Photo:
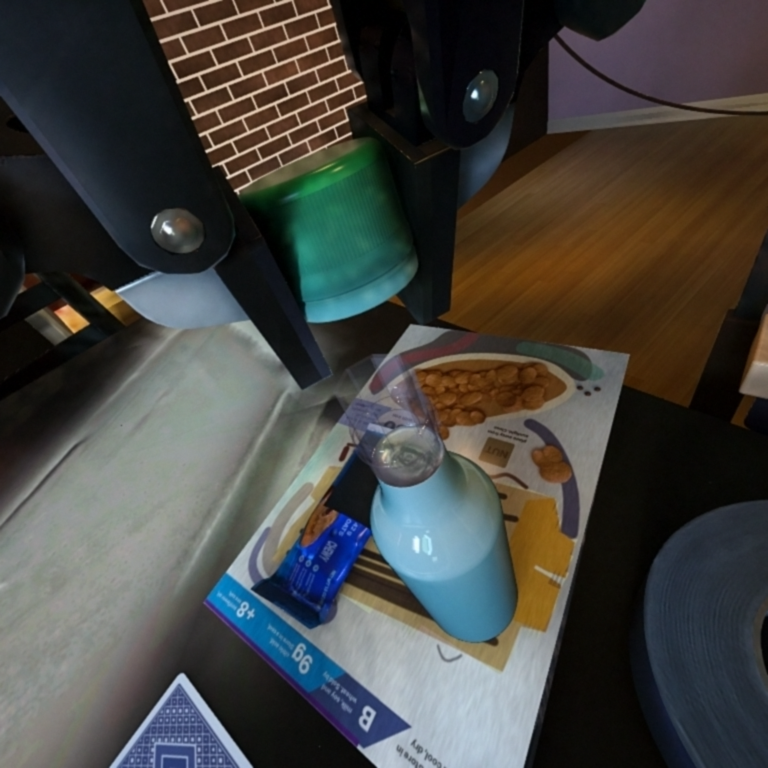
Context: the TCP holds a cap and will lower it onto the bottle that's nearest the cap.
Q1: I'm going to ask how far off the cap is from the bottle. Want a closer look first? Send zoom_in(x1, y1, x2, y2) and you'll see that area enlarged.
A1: zoom_in(190, 80, 600, 490)
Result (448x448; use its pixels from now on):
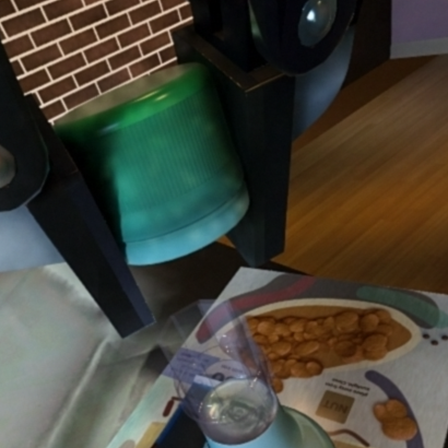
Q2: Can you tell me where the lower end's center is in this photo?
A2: (178, 222)
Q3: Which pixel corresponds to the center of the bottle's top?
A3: (199, 328)
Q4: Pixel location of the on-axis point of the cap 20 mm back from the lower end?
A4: (126, 97)
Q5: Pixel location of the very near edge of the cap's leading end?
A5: (193, 253)
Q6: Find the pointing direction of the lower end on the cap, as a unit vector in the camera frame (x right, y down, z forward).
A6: [0.31, 0.72, 0.62]
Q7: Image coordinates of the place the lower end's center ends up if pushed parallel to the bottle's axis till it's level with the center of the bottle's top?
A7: (221, 328)
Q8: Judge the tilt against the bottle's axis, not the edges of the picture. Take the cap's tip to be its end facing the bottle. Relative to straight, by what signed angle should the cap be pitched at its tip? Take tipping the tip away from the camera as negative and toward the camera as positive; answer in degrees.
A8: -3°
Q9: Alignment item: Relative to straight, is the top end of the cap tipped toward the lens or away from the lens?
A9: The top end is tipped 3° away from the lens.
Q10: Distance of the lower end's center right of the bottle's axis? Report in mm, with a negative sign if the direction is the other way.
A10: 4
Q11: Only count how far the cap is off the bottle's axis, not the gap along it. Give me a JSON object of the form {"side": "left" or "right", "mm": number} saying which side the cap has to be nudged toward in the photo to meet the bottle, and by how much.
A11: {"side": "left", "mm": 4}
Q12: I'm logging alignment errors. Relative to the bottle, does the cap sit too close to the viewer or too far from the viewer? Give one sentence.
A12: It sits too close to the viewer.
